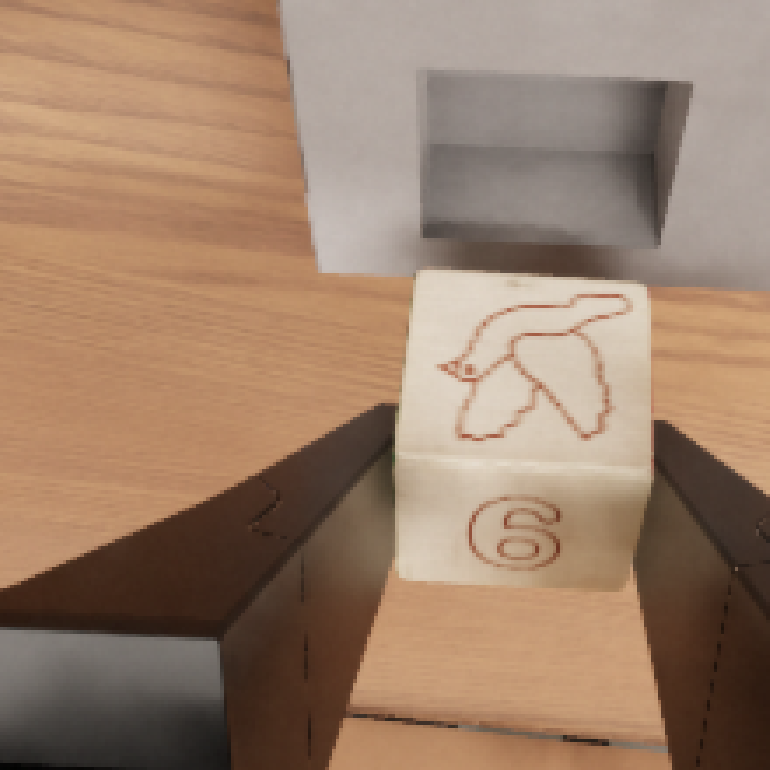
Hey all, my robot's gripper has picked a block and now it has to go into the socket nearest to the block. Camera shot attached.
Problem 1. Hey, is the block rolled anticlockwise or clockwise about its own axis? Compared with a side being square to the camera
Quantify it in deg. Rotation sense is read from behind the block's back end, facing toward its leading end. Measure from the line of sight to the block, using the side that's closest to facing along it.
clockwise, 1°

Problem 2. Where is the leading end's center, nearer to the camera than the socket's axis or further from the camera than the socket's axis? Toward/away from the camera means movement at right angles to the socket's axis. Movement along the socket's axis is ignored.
further

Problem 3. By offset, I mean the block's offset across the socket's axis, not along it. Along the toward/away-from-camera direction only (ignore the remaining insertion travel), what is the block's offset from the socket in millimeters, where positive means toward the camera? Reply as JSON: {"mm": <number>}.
{"mm": -17.5}

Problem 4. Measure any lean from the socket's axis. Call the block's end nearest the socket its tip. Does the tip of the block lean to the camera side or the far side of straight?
It leans to the far side, by 5°.

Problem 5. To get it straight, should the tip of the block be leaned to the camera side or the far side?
Lean it 5° to the camera side.
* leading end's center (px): (526, 341)
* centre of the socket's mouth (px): (548, 165)
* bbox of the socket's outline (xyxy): [415, 67, 694, 248]
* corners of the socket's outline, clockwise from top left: (415, 67), (694, 81), (659, 248), (421, 238)
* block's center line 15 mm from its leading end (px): (522, 432)
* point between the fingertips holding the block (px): (536, 435)
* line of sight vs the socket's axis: 49°
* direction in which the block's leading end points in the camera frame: [0.02, -0.79, 0.61]
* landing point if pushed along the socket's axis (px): (528, 245)
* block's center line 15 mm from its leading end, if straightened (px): (524, 437)
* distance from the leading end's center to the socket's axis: 17.6 mm
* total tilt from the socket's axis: 5°
